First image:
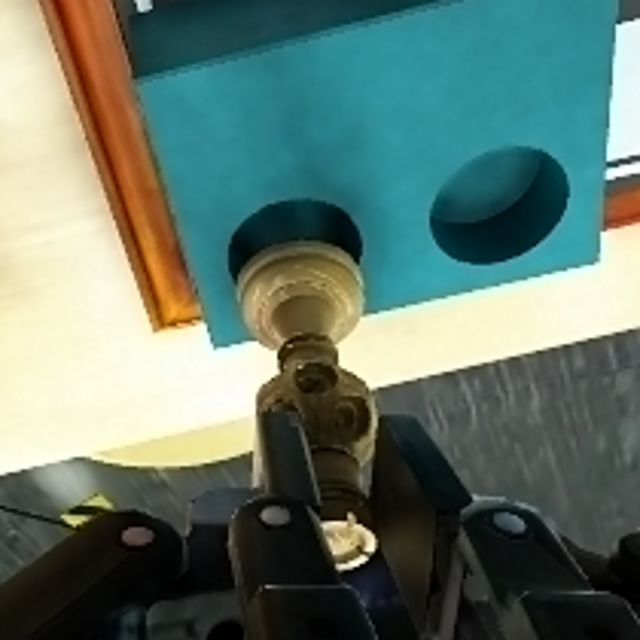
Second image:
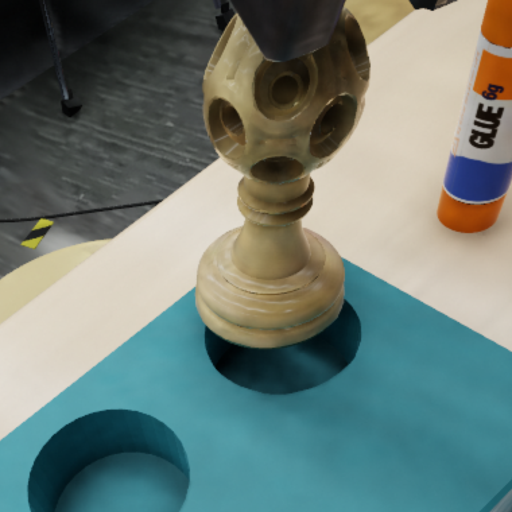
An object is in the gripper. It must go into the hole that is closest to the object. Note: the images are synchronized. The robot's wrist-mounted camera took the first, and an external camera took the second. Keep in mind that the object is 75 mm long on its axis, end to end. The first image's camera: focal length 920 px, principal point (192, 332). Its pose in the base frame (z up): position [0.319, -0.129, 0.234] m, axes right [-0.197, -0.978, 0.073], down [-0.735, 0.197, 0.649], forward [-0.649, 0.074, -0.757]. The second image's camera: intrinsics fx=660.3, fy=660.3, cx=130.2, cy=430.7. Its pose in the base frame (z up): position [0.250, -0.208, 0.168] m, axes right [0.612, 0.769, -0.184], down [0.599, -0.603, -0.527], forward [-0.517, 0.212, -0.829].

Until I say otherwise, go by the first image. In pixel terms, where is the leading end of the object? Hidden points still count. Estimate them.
(298, 288)
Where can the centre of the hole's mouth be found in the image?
(294, 256)
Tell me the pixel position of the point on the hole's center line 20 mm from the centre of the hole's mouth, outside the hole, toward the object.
(307, 308)
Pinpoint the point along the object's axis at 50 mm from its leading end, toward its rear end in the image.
(319, 445)
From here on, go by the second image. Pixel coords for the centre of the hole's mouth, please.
(280, 331)
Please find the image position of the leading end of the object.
(267, 297)
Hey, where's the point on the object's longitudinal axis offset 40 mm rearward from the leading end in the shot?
(278, 116)
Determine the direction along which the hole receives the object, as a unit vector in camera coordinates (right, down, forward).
[0.18, 0.53, 0.83]
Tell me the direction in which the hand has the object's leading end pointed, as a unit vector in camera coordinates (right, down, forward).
[0.12, 0.57, 0.81]
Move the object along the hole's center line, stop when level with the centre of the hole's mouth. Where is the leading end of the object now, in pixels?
(268, 319)
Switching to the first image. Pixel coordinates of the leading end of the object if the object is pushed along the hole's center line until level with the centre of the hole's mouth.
(293, 270)
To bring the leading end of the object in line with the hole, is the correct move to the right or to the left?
Right
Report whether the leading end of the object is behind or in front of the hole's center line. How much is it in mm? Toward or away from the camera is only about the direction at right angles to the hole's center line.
Behind, 4.3 mm
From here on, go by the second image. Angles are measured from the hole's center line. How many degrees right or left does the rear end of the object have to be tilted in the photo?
3° left.
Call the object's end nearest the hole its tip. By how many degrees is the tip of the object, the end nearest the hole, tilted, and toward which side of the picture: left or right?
3° to the left
